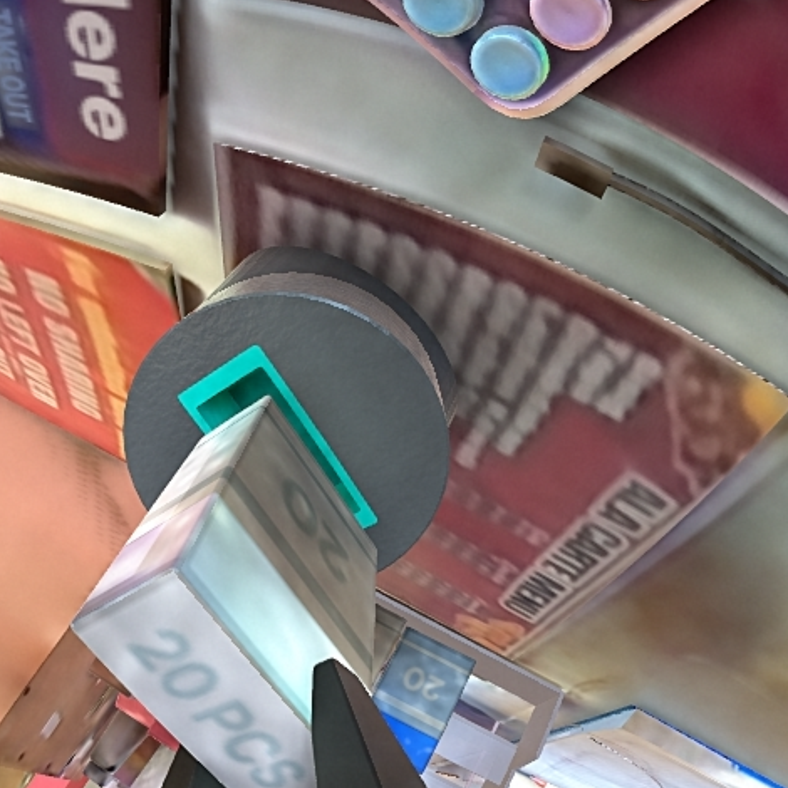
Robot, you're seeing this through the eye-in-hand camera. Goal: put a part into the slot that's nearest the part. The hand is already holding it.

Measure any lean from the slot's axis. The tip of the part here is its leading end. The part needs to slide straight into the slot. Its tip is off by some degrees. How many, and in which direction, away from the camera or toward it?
3.7 degrees, away from the camera.

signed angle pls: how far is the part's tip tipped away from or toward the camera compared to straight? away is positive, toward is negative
+3.7°

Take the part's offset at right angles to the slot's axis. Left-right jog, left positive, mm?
6 mm

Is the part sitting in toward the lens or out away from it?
in

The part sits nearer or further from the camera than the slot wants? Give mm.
Nearer, 3 mm.

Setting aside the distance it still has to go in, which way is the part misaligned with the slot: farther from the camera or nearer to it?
Nearer
